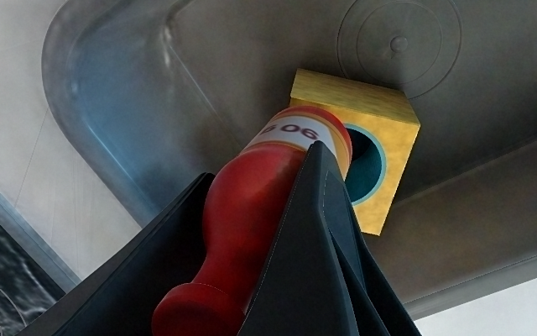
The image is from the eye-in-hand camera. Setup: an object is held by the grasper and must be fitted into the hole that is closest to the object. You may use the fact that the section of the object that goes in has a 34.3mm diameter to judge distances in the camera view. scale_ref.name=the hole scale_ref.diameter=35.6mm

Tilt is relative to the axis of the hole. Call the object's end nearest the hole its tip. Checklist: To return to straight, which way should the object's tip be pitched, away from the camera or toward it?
The tip should be pitched 3° toward the camera.
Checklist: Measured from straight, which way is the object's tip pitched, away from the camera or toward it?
The tip is pitched 3° away from the camera.
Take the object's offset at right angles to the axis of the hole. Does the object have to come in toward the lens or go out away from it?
out
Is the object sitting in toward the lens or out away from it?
in
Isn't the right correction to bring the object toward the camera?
No
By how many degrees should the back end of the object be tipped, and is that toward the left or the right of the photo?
9°, toward the right.
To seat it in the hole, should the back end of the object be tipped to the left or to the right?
right
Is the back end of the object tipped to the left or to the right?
left
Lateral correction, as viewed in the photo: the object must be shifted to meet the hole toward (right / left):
Right
